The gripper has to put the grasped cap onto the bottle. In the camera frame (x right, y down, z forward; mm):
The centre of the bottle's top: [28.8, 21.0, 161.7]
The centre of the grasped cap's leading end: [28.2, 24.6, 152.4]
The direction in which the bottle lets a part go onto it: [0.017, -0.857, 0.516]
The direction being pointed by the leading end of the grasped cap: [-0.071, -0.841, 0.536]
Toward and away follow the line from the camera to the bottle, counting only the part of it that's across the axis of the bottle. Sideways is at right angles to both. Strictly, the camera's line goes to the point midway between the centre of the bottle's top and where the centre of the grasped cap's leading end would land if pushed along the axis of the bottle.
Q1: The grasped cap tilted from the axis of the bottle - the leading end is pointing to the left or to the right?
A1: left
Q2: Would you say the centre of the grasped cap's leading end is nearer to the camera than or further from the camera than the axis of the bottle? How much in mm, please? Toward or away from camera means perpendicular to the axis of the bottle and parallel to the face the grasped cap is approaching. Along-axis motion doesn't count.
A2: 6.1 mm nearer
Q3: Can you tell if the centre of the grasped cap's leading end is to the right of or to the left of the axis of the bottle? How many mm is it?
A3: 0.7 mm right
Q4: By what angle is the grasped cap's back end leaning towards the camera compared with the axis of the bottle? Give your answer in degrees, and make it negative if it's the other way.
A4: 1
